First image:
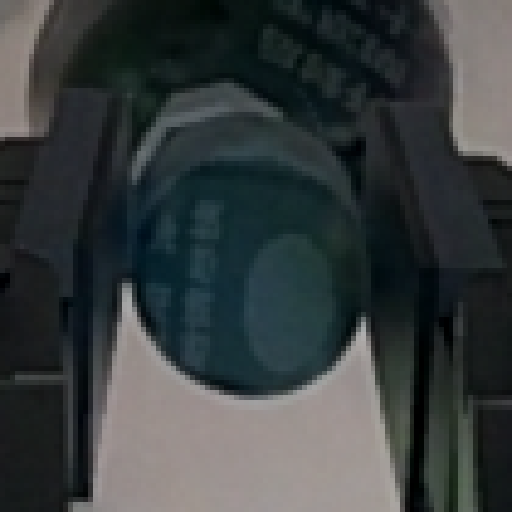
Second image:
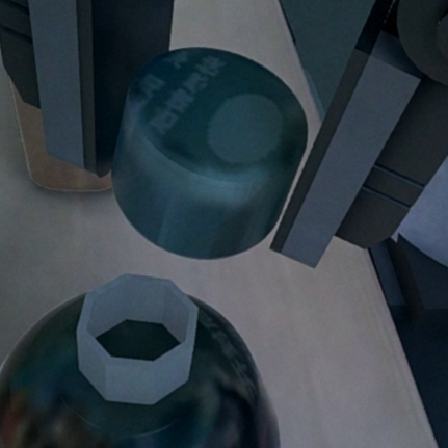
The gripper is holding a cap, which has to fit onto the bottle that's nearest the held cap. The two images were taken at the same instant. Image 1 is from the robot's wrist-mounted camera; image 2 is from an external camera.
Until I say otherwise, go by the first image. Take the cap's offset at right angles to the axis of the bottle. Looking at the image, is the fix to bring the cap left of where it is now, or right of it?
The fix is to bring it left.
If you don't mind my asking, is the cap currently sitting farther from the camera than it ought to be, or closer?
closer
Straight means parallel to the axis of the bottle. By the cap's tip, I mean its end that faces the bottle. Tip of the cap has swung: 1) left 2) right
1
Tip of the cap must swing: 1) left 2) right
2
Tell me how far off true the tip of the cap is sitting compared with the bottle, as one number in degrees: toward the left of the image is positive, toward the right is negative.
5.9°
